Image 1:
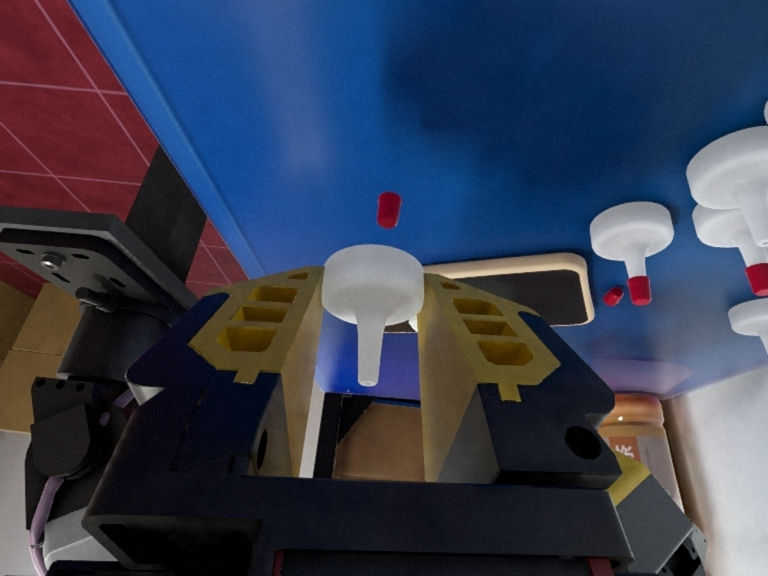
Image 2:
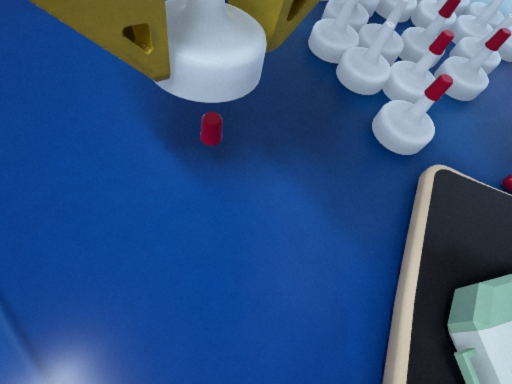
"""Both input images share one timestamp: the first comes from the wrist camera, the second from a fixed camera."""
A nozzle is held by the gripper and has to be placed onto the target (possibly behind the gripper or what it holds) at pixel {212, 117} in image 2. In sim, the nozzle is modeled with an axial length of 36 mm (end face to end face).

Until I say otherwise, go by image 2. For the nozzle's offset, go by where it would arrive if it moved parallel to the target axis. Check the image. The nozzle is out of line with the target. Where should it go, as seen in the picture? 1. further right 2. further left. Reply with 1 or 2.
1

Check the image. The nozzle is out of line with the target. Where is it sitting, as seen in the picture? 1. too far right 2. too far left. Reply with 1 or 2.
2

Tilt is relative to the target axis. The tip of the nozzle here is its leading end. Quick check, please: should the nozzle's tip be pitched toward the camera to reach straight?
No

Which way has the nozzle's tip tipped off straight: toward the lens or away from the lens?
Toward the lens, by 6°.

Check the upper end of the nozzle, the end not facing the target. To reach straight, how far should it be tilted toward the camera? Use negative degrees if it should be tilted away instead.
6°
